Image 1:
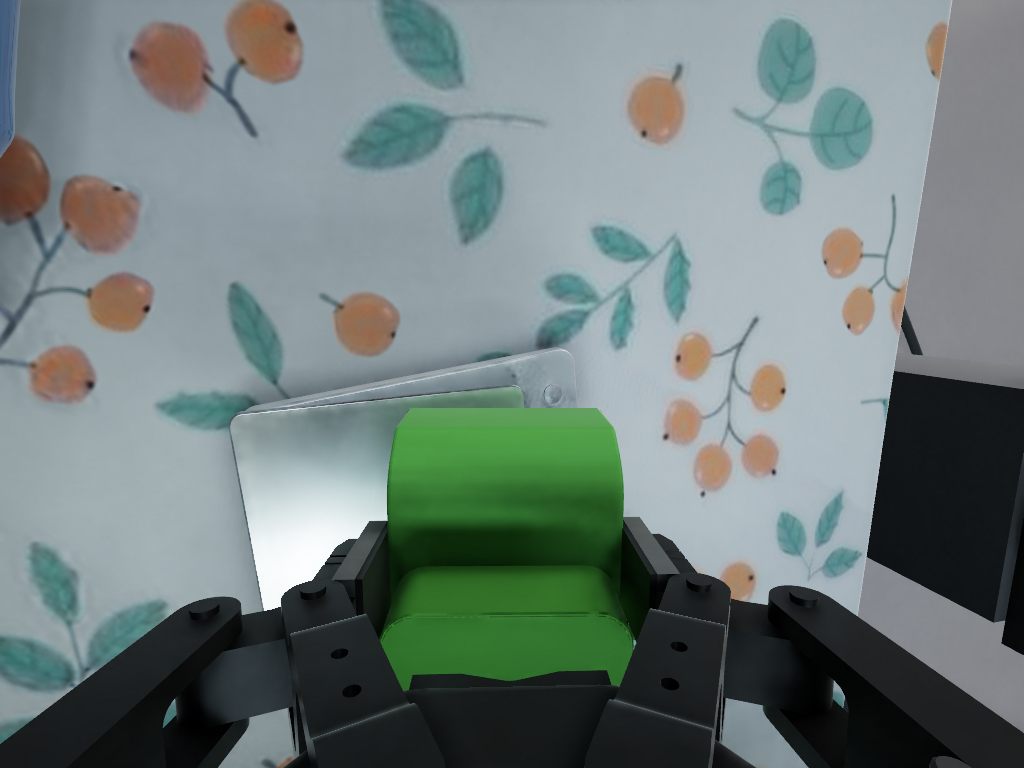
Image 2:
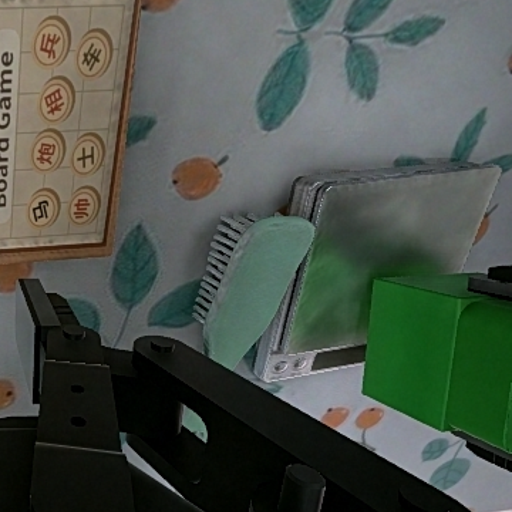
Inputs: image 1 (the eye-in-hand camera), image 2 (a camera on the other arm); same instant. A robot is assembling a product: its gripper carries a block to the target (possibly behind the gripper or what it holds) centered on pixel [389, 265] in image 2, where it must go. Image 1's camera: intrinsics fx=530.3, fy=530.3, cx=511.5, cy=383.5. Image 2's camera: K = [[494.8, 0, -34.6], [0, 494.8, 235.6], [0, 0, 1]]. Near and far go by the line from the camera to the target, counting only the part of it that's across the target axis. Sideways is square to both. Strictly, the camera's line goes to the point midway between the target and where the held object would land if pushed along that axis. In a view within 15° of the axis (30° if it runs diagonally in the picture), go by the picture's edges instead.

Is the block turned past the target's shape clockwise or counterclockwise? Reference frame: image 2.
clockwise
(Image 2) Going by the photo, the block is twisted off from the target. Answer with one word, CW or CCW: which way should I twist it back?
CCW
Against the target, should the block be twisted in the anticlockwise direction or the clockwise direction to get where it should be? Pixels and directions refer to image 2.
anticlockwise
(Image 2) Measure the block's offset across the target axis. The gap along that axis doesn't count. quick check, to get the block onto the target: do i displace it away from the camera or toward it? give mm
toward the camera, 28.2 mm
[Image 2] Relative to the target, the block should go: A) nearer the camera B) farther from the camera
A
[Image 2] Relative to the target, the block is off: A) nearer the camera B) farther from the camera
B
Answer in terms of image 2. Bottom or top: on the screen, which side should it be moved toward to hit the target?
top
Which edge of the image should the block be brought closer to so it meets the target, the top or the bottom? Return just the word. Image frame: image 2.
top
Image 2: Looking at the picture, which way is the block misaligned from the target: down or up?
Down
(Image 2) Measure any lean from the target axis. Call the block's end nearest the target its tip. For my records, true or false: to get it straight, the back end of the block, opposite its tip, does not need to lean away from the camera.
False
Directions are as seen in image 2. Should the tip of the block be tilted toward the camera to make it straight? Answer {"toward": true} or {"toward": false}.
{"toward": true}
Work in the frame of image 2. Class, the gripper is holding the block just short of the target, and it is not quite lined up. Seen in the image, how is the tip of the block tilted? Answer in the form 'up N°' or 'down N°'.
down 13°
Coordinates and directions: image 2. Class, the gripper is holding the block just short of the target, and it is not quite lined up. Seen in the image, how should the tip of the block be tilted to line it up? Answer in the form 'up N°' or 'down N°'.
up 13°
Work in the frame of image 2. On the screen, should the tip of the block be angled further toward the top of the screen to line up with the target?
Yes
